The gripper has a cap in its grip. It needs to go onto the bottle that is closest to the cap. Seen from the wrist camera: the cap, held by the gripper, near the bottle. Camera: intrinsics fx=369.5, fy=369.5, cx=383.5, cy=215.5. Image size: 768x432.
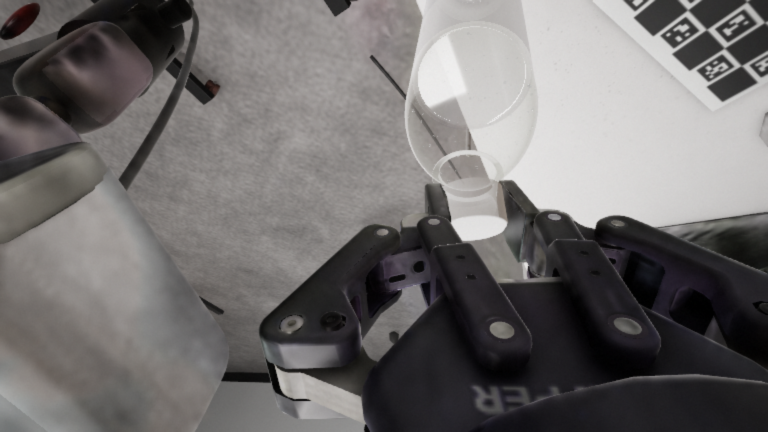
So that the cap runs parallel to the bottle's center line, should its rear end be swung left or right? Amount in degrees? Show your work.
Leading end at [468, 193]
10 mm back along its center line: [471, 213]
If it were straight, that would be at [468, 210]
The difference has a component of 2.9 px right
At about 2.31 px/mm, that's 2.9 / 2.31 = 1.3 mm
Its rear end leans asin(1.3 / 10) = 7° that way, so its leading end points left
Answer: Left, 7 degrees

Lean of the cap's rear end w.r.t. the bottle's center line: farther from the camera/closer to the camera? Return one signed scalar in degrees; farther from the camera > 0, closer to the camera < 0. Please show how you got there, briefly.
Leading end at [468, 193]
10 mm back along its center line: [471, 213]
If it were straight, that would be at [468, 210]
The difference has a component of 4.0 px farther from the camera
At about 1.45 px/mm, that's 4.0 / 1.45 = 2.8 mm
Its rear end leans asin(2.8 / 10) = 16° that way, so its leading end points closer to the camera
Answer: 16
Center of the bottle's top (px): [467, 179]
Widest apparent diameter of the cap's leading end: 66 px
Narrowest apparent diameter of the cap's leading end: 29 px
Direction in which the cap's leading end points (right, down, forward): [-0.02, -0.91, 0.40]

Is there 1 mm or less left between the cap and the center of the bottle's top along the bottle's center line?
No
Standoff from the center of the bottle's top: 8.9 mm
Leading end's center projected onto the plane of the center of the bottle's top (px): [469, 179]
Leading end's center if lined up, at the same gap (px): [466, 193]
